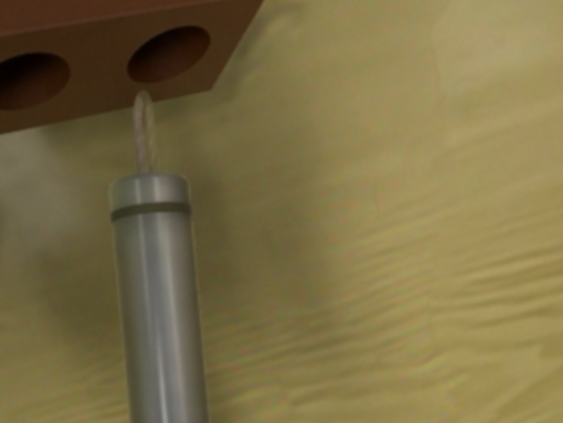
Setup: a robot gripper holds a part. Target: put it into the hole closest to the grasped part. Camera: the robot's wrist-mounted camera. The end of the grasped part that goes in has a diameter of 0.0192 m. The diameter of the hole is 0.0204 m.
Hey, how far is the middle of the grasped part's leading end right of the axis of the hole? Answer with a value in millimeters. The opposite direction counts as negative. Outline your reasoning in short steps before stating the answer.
Leading end at (140, 92), hole at (168, 56)
Gap along the axis ≈ 4.9 mm
Pushed straight in, it lands at (133, 73)
Its miss has a component of 38.7 px left
Scale that way ≈ 4.38 px/mm
Offset = 38.7 / 4.38 = 8.8 mm
Final answer: -8.8

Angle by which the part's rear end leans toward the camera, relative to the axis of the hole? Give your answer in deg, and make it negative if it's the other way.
-2

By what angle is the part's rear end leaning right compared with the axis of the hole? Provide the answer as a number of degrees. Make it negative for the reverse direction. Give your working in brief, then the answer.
Leading end at (140, 92)
50 mm back along its center line: (159, 307)
If it were straight, that would be at (213, 293)
The difference has a component of 56.0 px left
At about 4.29 px/mm, that's 56.0 / 4.29 = 13.1 mm
Its rear end leans asin(13.1 / 50) = 15° that way, so its leading end points right
Final answer: -15

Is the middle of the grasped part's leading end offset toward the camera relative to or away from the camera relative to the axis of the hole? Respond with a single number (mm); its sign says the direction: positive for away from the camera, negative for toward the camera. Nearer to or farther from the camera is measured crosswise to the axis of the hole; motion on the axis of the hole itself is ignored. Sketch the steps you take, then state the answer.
Leading end at (140, 92), hole at (168, 56)
Gap along the axis ≈ 4.9 mm
Pushed straight in, it lands at (133, 73)
Its miss has a component of 1.0 px away from the camera
Scale that way ≈ 2.19 px/mm
Offset = 1.0 / 2.19 = 0.5 mm
Final answer: 0.5

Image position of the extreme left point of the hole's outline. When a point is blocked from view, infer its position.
(127, 74)

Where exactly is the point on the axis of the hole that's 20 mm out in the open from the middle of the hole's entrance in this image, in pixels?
(198, 137)

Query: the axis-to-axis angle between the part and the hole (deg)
15°
